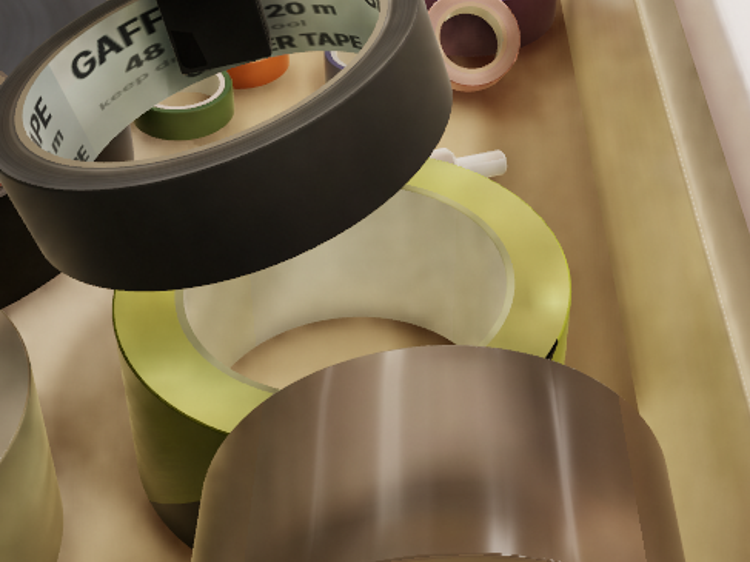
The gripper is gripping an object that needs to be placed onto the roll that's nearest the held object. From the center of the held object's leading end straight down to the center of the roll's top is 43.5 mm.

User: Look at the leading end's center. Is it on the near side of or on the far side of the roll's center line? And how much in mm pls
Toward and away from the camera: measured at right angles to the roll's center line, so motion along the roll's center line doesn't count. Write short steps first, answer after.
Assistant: Leading end at (246, 146), roll at (348, 278)
Gap along the axis ≈ 43.5 mm
Pushed straight on, it lands at (260, 295)
Its miss has a component of 9.3 px to the near side
Scale that way ≈ 2.8 px/mm
Offset = 9.3 / 2.8 = 3.3 mm
=> near side, 3.3 mm
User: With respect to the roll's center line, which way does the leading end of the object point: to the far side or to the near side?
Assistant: near side
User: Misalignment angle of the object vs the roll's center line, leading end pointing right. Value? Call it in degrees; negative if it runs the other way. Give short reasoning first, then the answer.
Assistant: Leading end at (246, 146)
20 mm back along its center line: (212, 69)
If it were straight, that would be at (238, 68)
The difference has a component of 27.1 px left
At about 4.98 px/mm, that's 27.1 / 4.98 = 5.4 mm
Its tail end leans asin(5.4 / 20) = 16° that way, so its leading end points right
=> +16
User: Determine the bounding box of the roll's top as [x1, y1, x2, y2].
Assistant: [111, 148, 570, 450]
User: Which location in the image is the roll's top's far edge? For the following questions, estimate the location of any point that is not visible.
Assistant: (334, 146)
